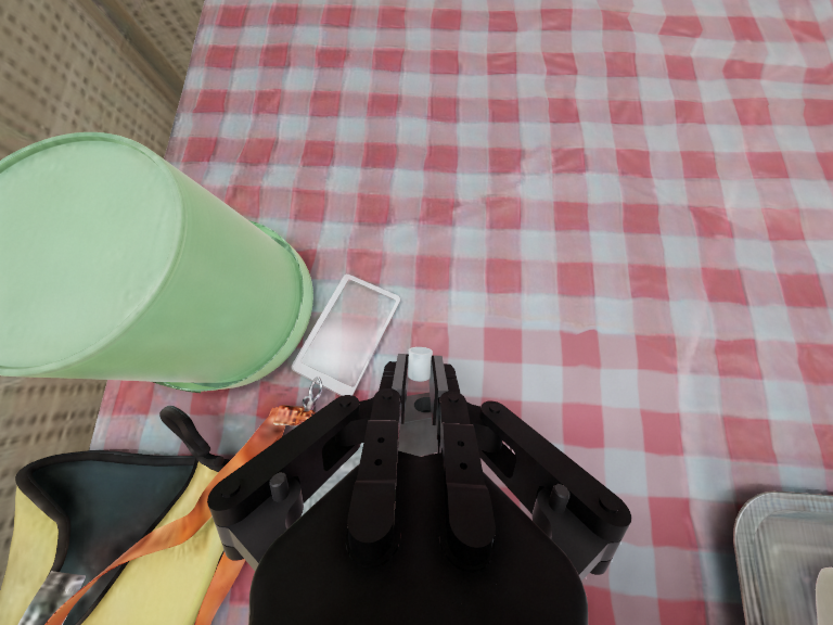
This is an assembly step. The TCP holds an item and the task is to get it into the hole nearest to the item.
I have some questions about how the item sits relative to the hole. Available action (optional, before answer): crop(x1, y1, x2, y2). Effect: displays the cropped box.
crop(370, 320, 480, 430)
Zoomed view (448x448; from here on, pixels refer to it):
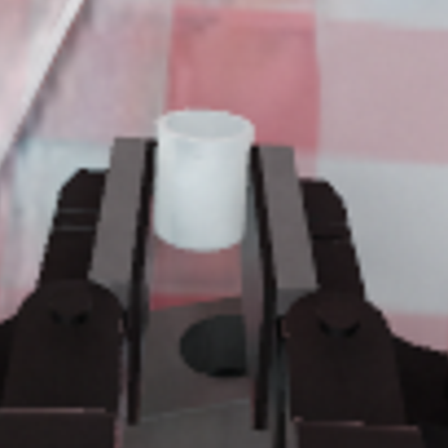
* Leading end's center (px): (199, 233)
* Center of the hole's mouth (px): (227, 345)
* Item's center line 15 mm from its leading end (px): (204, 140)
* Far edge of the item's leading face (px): (198, 215)
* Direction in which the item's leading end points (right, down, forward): [-0.05, 0.98, 0.19]
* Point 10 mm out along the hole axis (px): (225, 289)
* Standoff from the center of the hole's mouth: 18.3 mm
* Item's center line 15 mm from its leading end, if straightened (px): (195, 145)
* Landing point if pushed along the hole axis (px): (204, 334)

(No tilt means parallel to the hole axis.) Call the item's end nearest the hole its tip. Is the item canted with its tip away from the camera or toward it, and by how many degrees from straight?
Tip toward the camera, 8°

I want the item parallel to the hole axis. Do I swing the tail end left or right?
Left

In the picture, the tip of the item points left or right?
left
